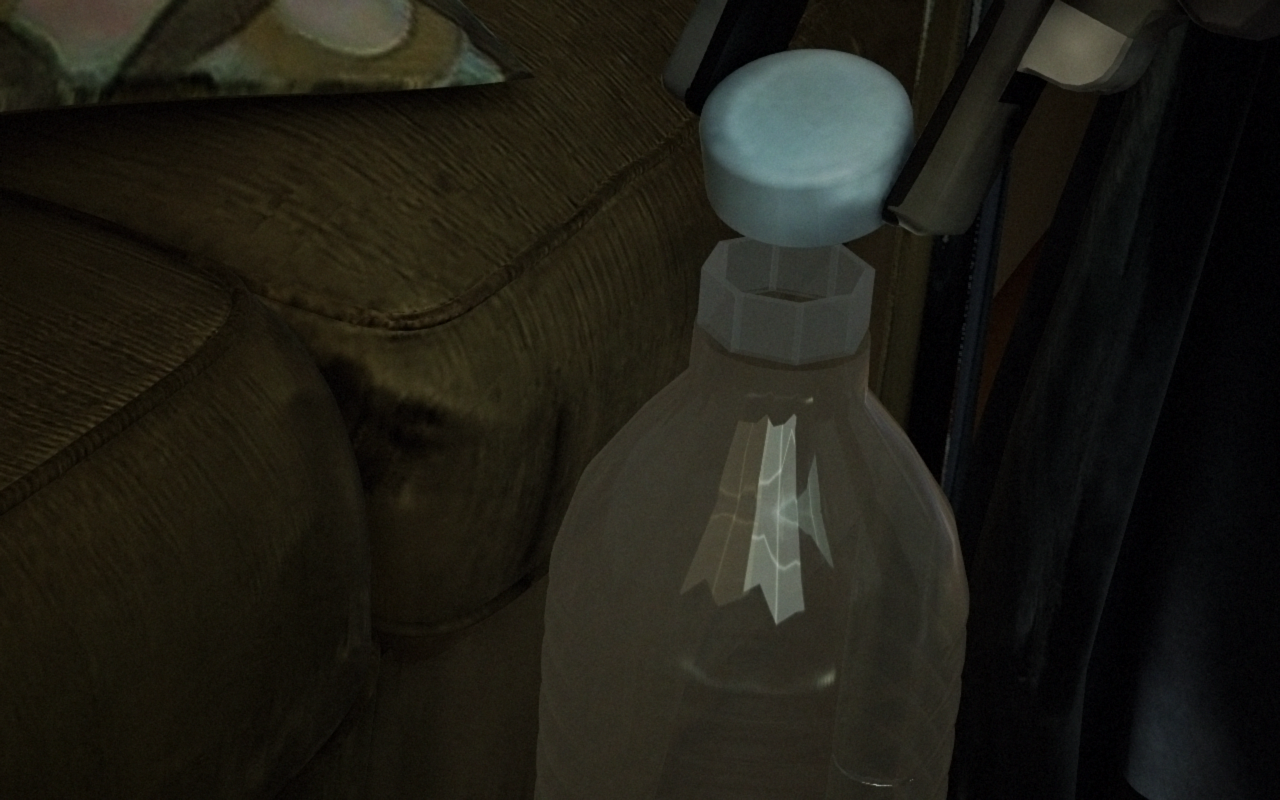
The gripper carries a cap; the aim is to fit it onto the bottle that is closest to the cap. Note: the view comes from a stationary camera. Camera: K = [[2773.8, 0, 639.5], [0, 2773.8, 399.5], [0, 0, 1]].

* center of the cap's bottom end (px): [810, 180]
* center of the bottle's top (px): [789, 267]
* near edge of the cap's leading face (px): [807, 250]
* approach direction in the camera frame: [-0.07, 0.88, 0.47]
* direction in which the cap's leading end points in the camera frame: [0.11, 0.71, 0.70]
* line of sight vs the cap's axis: 50°
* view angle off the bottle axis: 65°
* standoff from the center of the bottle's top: 8.6 mm
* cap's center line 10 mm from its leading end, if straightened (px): [817, 115]
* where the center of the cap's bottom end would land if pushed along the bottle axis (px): [804, 234]
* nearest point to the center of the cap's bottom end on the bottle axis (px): [795, 212]
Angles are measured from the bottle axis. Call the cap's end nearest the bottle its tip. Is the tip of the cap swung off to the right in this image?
Yes.
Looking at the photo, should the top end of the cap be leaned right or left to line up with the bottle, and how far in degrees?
Right, 9°
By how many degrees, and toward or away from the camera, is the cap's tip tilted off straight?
17 degrees, away from the camera.
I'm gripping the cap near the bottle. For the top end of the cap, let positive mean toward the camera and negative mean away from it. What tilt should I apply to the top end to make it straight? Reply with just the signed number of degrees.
-17
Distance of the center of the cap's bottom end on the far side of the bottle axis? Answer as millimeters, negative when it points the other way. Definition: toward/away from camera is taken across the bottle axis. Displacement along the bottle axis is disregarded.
11.7
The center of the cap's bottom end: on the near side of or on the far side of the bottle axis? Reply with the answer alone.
far side
